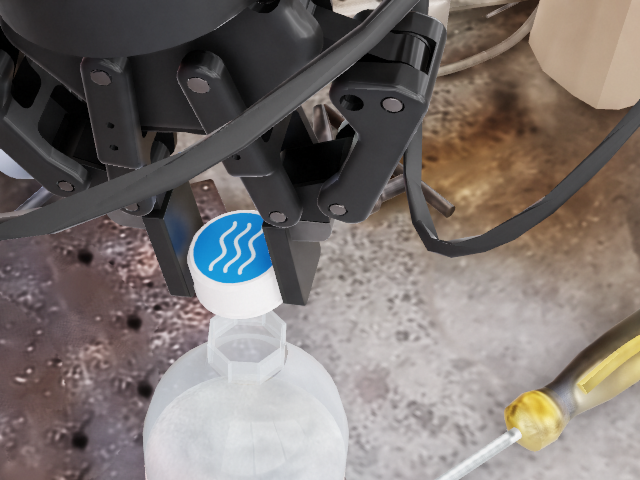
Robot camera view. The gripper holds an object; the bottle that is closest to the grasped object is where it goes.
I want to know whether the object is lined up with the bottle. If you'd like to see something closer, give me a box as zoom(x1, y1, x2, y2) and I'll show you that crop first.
zoom(110, 210, 330, 430)
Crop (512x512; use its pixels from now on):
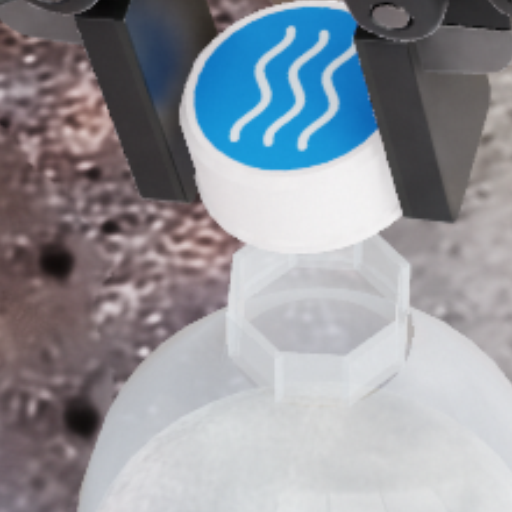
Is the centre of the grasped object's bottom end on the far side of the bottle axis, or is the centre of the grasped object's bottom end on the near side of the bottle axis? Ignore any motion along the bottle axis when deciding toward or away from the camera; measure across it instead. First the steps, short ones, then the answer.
Bottom at (316,154), bottle at (319,288)
Gap along the axis ≈ 34.3 mm
Pushed straight on, it lands at (317,307)
Its miss has a component of 19.0 px to the near side
Scale that way ≈ 5.98 px/mm
Offset = 19.0 / 5.98 = 3.2 mm
Answer: Near side
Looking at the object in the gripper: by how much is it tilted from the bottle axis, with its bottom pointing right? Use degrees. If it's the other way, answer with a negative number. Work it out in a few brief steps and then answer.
Bottom at (316,154)
10 mm back along its center line: (301,106)
If it were straight, that would be at (316,106)
The difference has a component of 14.5 px left
At about 7.89 px/mm, that's 14.5 / 7.89 = 1.8 mm
Its upper end leans asin(1.8 / 10) = 10° that way, so its bottom points right
Answer: +10
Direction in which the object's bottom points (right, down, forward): [0.15, 0.62, 0.77]
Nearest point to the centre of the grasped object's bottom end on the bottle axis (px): (318,134)
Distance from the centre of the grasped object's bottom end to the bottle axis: 3.2 mm
